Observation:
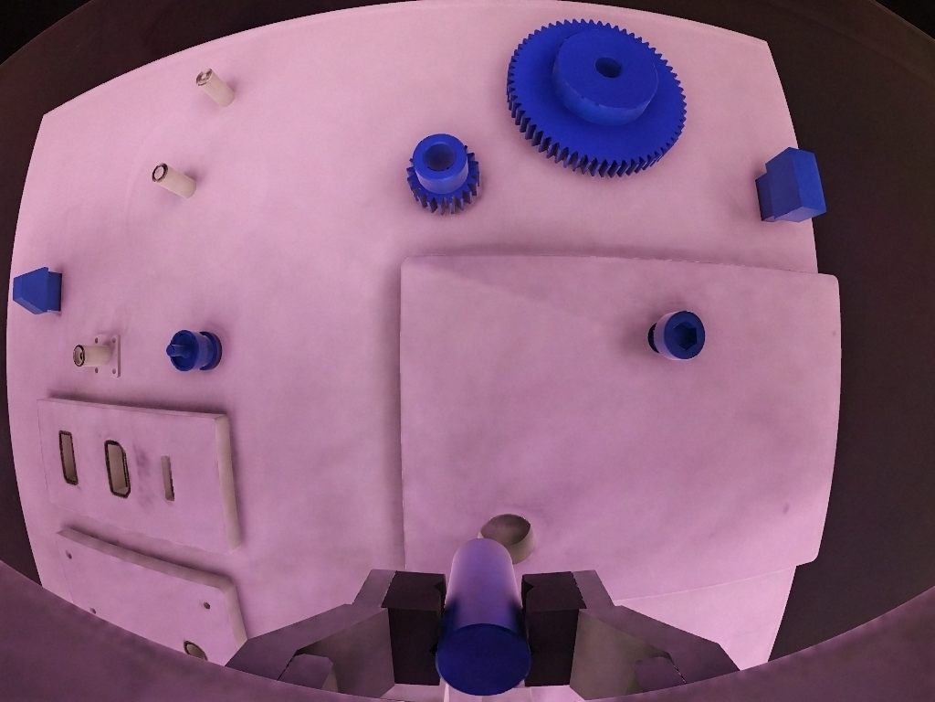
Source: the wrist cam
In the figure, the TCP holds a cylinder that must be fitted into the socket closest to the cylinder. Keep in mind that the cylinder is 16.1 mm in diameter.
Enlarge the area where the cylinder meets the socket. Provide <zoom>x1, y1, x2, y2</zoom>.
<zoom>320, 422, 600, 702</zoom>
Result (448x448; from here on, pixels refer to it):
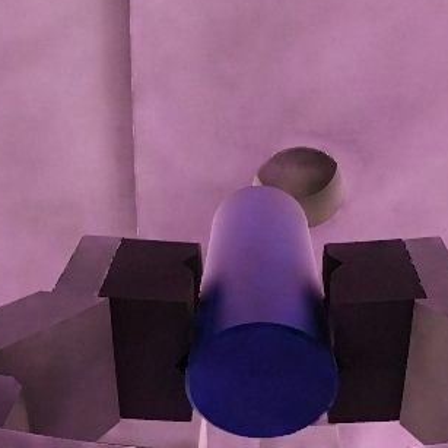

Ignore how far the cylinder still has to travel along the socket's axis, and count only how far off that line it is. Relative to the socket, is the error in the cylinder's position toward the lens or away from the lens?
Away from the lens

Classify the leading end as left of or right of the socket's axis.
left

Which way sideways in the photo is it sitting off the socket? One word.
left

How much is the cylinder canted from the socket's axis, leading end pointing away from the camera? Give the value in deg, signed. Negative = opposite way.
+7

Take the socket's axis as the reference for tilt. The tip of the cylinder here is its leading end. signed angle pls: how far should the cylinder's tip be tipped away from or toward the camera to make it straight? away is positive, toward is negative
-7°

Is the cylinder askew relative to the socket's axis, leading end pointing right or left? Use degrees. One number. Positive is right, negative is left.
-1

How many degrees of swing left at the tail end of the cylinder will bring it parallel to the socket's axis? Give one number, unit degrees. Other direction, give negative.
+1
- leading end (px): (260, 228)
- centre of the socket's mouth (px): (299, 189)
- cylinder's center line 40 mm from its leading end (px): (260, 345)
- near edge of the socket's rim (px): (297, 147)
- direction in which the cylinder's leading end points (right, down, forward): [0.03, 0.12, 0.99]
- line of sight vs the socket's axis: 25°
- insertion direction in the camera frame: [0.04, 0.00, 1.00]
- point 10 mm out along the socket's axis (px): (302, 213)
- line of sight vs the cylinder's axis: 21°
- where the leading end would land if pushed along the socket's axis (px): (260, 201)
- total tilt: 7°
